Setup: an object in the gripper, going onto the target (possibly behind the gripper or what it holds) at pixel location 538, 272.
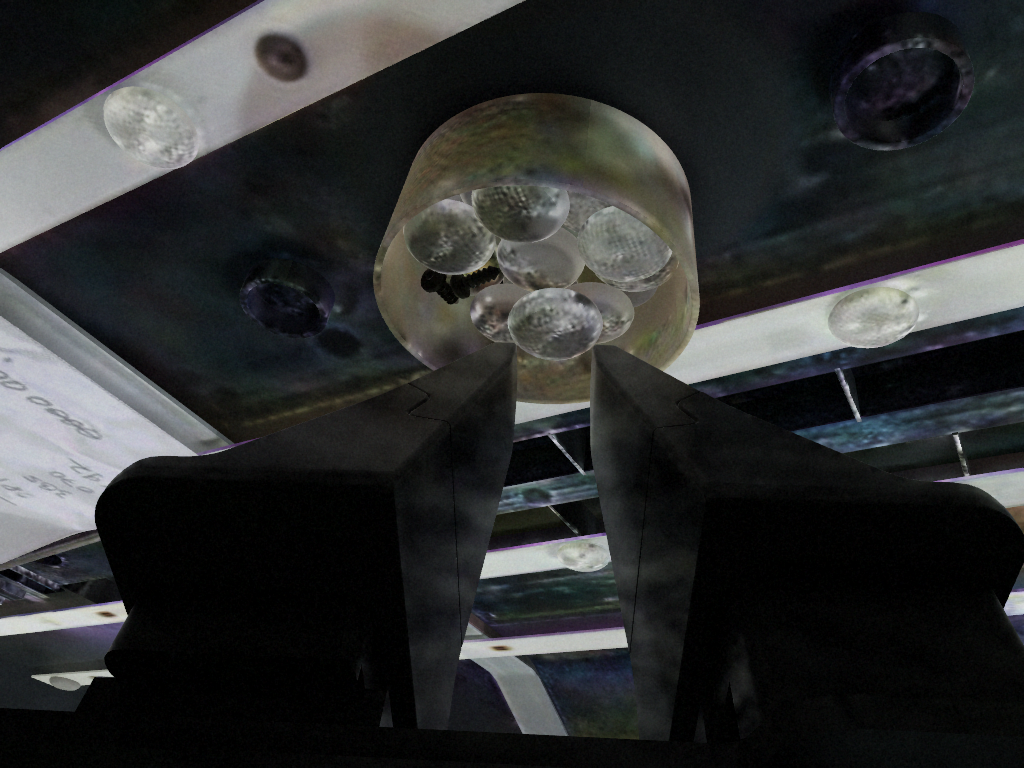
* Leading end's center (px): (555,320)
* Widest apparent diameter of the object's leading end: 95 px
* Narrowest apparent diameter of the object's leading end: 65 px
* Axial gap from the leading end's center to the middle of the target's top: 11.1 mm
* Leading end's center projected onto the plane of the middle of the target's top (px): (561,272)
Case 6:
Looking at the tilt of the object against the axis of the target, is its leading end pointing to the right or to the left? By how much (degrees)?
4° left
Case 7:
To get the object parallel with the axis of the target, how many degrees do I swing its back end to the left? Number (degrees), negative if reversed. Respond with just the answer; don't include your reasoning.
+4
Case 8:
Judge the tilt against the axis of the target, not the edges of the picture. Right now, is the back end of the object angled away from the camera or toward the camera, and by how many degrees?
Toward the camera, 2 degrees
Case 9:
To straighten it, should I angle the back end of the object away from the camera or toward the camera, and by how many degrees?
Away from the camera, 2 degrees
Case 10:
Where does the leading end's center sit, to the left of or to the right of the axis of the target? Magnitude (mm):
3.9 mm right
